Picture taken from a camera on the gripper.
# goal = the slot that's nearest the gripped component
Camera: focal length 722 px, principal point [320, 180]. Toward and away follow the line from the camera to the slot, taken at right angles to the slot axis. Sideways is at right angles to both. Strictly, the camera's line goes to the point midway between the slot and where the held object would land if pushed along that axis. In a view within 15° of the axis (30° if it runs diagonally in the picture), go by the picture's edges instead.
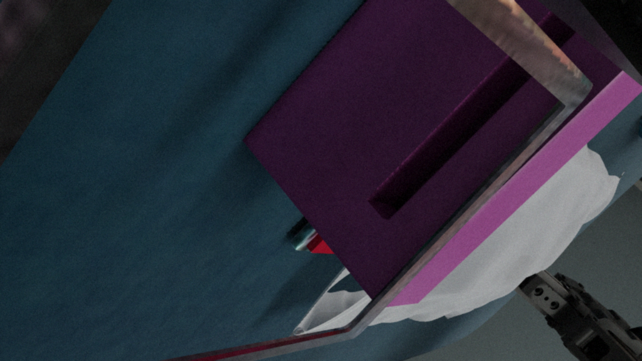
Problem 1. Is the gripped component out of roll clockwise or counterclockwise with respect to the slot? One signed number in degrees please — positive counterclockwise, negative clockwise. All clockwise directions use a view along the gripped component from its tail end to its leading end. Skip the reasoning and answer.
1

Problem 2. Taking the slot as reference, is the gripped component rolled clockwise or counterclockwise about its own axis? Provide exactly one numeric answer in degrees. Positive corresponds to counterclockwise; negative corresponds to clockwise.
1

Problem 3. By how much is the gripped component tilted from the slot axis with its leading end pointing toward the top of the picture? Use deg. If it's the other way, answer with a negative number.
4

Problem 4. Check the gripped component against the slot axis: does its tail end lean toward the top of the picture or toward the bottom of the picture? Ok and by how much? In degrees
4 deg down

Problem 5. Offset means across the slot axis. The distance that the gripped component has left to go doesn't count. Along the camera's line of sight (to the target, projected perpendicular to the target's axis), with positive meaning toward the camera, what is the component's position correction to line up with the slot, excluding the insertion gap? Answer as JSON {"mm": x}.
{"mm": -18.2}

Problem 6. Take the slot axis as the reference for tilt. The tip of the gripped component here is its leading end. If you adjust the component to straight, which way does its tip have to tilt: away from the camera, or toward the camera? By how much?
Away from the camera, 3 degrees

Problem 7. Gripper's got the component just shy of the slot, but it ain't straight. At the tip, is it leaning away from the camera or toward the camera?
Toward

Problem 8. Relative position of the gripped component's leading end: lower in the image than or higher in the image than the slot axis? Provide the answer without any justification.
lower

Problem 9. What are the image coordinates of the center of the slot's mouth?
[484, 100]

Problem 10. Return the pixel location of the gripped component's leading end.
[462, 216]

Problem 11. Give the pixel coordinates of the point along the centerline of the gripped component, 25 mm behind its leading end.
[419, 212]

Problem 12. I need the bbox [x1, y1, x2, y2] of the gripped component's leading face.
[348, 77, 596, 338]

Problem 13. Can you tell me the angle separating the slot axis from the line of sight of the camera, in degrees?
19

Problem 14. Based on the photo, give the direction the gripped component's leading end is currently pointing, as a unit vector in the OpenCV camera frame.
[0.51, 0.07, 0.85]

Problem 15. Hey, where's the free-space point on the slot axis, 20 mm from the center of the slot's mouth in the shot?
[464, 84]

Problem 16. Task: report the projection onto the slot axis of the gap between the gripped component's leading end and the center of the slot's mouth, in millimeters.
27.4

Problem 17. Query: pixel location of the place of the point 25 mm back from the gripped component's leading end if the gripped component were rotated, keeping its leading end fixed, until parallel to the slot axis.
[428, 208]

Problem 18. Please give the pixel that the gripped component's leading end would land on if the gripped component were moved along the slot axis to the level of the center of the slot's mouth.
[491, 223]
